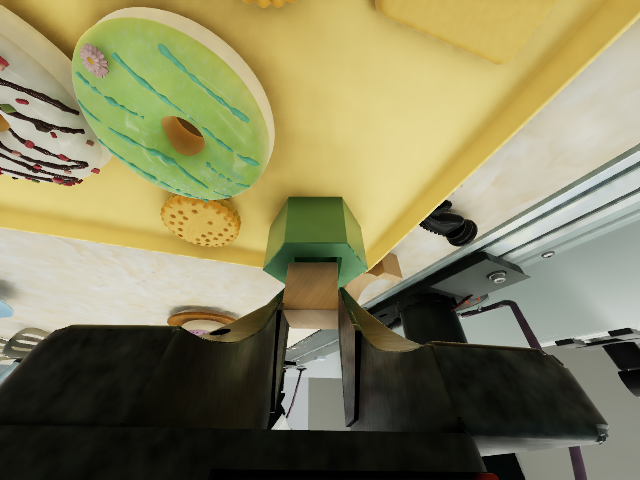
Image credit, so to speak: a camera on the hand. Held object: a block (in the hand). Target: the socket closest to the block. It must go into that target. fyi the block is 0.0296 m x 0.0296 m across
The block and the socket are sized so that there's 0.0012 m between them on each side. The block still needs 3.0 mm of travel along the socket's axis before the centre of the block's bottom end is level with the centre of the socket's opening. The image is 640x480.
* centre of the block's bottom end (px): [314, 275]
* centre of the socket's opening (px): [315, 270]
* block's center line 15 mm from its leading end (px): [313, 296]
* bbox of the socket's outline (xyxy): [288, 257, 342, 281]
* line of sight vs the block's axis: 58 deg
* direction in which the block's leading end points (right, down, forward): [0.04, -0.75, 0.65]
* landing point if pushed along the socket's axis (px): [314, 270]
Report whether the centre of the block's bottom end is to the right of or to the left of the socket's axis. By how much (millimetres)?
left, 0.7 mm
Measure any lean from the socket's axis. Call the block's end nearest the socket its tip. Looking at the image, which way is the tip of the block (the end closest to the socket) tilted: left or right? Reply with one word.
right
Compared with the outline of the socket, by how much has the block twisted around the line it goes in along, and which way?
Anticlockwise, 5°.
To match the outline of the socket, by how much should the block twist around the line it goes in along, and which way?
Clockwise, 5°.
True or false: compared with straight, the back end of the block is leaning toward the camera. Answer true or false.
true
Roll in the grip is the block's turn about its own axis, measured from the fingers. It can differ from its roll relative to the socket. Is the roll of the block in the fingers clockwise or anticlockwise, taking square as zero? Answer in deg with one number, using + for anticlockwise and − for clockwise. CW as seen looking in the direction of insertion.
5
